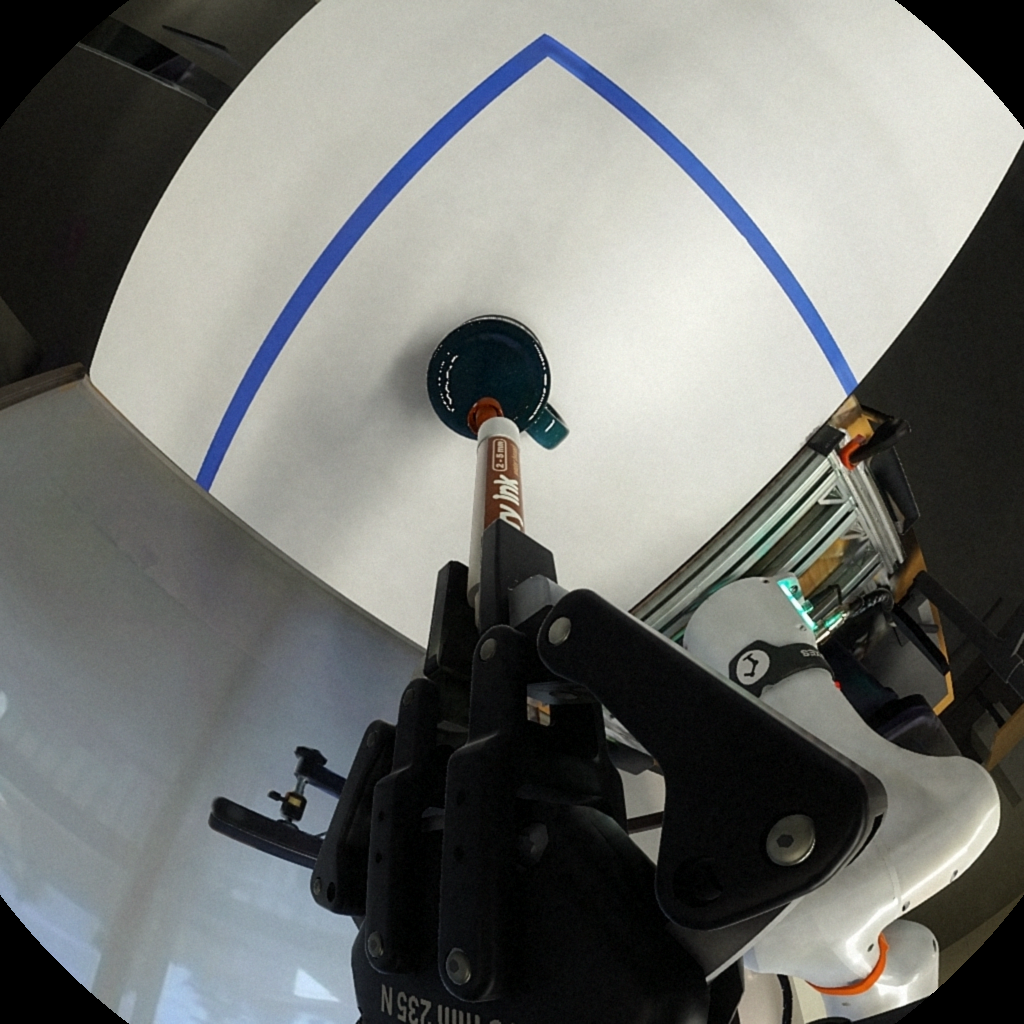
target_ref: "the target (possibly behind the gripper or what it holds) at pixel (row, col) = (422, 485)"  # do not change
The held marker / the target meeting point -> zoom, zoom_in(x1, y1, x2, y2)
zoom_in(460, 390, 560, 490)
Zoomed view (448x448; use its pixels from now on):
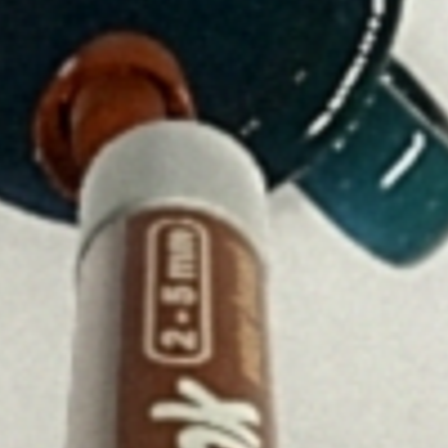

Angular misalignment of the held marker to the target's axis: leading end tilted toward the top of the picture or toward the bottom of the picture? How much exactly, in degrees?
12.8° up

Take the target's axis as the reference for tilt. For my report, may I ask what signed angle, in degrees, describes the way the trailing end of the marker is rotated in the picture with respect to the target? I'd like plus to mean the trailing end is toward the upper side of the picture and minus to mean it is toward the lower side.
-12.8°

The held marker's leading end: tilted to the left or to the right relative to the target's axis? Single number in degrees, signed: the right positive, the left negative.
-0.5
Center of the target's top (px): (113,146)
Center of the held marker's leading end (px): (173,201)
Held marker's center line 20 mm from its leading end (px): (172,307)
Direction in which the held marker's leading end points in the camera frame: [-0.02, -0.62, 0.78]
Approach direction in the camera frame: [-0.01, -0.43, 0.90]
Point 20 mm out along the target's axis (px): (104,195)
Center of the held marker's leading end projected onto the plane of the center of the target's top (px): (176,146)
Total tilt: 12.8°
